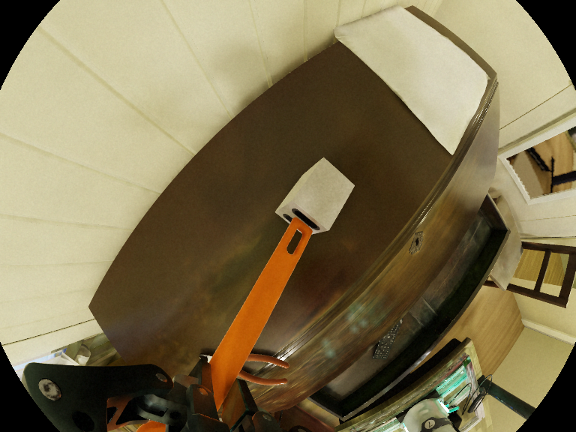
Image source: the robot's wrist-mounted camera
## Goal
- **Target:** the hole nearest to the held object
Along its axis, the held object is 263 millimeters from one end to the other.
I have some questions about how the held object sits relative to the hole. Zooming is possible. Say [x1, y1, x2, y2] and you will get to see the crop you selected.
[240, 180, 350, 290]
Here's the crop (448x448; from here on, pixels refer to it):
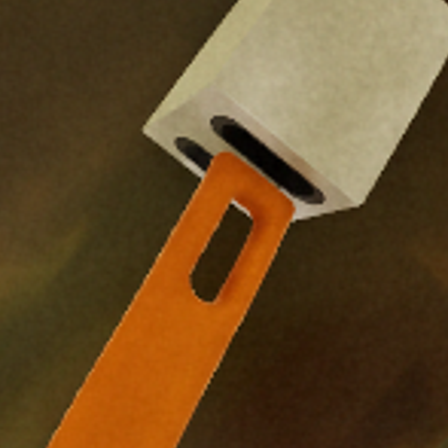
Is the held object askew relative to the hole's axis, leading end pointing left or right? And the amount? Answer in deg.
left, 5°
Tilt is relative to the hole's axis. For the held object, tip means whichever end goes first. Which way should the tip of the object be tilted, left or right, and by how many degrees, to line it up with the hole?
Right, 5 degrees
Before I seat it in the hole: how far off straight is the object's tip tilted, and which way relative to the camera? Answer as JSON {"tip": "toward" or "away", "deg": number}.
{"tip": "away", "deg": 19}
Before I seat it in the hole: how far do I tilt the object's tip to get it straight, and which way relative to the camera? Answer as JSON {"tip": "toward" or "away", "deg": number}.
{"tip": "toward", "deg": 19}
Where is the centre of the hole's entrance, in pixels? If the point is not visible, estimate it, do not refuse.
[267, 161]
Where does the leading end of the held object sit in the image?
[258, 178]
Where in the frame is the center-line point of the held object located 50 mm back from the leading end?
[158, 368]
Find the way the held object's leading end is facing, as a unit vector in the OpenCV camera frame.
[0.40, -0.67, 0.63]
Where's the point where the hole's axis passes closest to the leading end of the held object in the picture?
[256, 177]
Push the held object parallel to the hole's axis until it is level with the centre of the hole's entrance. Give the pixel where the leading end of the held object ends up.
[268, 162]
